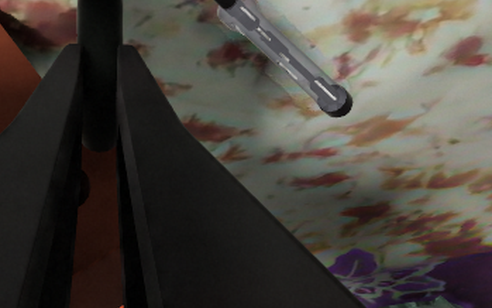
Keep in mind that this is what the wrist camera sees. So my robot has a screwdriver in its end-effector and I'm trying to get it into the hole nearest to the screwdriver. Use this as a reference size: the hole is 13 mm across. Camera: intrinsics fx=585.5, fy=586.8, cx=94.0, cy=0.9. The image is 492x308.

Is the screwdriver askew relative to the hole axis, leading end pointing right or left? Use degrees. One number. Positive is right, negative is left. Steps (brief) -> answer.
Leading end at (99, 139)
30 mm back along its center line: (100, 52)
If it were straight, that would be at (102, 54)
The difference has a component of 2.6 px left
At about 5.07 px/mm, that's 2.6 / 5.07 = 0.5 mm
Its tail end leans asin(0.5 / 30) = 1° that way, so its leading end points right
=> 1

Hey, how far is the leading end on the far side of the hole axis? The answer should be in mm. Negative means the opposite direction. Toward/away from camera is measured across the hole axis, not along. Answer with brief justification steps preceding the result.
Leading end at (99, 139), hole at (66, 186)
Gap along the axis ≈ 25.2 mm
Pushed straight in, it lands at (98, 193)
Its miss has a component of 6.5 px toward the camera
Scale that way ≈ 3.52 px/mm
Offset = 6.5 / 3.52 = 1.8 mm
=> -1.8

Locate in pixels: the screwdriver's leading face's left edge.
(81, 139)

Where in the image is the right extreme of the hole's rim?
(91, 186)

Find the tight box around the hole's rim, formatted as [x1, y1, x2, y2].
[40, 164, 91, 210]

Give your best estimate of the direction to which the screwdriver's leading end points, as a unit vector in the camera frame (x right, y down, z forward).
[0.01, 0.73, 0.68]

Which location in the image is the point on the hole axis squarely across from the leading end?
(63, 132)
